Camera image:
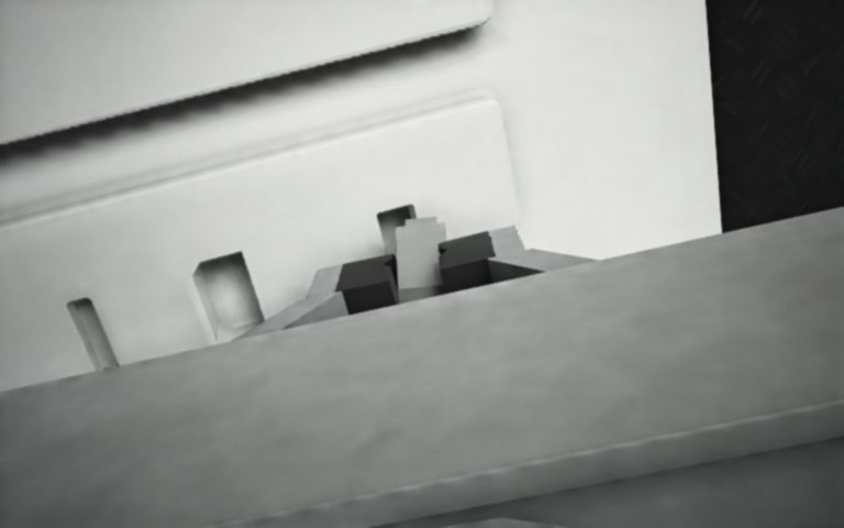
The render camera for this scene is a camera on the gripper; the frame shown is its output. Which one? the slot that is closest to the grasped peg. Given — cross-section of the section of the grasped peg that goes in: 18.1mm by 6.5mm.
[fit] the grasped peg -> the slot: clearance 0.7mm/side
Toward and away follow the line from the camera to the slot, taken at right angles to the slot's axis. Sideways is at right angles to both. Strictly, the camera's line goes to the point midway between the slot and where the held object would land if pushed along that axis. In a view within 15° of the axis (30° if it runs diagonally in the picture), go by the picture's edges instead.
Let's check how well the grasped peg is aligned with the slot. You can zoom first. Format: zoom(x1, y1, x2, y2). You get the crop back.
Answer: zoom(310, 140, 500, 330)
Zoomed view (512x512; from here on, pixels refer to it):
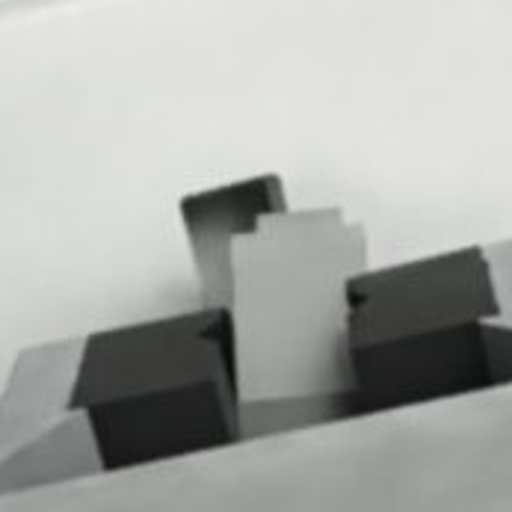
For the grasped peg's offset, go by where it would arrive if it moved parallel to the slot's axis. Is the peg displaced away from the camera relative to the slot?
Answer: Yes
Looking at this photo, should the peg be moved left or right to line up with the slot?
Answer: It should be moved left.
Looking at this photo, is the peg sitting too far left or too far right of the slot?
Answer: It's sitting too far right.
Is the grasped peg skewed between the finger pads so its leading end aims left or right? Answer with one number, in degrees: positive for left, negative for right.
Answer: 0
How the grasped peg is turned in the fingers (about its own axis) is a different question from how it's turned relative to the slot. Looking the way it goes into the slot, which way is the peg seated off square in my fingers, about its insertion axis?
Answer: Clockwise
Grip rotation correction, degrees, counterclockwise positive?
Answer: +8°
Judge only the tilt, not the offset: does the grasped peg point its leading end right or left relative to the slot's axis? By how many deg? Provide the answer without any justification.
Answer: 10° right
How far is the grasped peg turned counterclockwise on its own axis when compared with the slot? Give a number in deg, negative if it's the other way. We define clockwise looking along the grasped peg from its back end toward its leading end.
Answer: -7
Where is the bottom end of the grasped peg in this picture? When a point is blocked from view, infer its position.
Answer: [311, 324]
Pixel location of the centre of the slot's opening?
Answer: [258, 310]
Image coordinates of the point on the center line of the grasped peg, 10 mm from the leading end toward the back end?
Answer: [312, 373]
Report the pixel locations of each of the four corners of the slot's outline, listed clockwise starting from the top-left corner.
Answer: [178, 199], [278, 172], [335, 414], [239, 441]
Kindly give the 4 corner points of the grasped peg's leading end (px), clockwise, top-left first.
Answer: [256, 215], [342, 206], [364, 428], [281, 436]
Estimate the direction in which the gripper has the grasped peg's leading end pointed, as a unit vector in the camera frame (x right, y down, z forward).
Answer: [0.00, -0.35, 0.94]
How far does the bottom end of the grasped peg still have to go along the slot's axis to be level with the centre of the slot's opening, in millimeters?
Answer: 3.3 mm
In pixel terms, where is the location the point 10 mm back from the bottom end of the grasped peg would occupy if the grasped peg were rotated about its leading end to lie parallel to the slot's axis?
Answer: [338, 370]
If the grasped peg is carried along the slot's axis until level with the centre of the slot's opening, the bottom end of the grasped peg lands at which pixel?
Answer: [303, 309]
